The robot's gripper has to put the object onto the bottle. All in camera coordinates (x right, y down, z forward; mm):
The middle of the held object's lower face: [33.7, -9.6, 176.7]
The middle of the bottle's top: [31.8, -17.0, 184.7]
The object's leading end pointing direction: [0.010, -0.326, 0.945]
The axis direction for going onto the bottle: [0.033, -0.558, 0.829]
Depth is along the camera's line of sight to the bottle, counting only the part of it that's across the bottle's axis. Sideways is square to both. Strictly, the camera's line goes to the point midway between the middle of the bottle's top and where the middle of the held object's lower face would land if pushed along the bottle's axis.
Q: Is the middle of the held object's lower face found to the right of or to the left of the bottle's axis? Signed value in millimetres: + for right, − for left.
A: 2
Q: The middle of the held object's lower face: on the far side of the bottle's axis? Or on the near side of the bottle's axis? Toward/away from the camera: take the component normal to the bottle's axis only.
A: Far side
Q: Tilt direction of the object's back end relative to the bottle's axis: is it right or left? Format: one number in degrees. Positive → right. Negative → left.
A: 6
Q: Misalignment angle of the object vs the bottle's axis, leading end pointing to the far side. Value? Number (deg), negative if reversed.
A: 14
